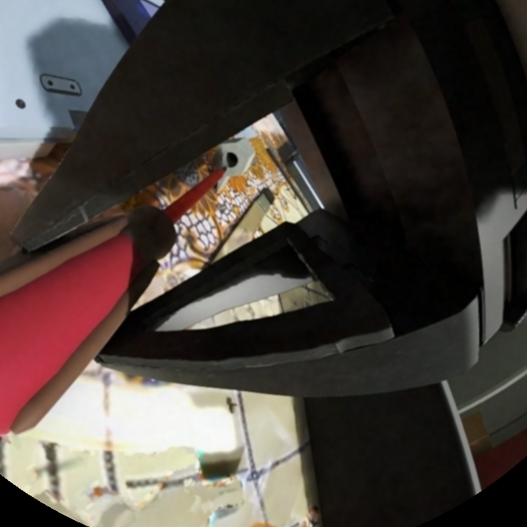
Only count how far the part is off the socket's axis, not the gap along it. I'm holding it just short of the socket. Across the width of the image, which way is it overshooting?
To the left.
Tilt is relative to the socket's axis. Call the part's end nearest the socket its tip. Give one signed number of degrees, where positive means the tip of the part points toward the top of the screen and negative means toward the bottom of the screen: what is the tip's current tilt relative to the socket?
-3
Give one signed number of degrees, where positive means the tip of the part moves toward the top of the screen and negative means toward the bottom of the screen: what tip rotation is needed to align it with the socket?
3
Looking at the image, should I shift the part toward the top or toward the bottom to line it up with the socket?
Shift it toward the top of the image.
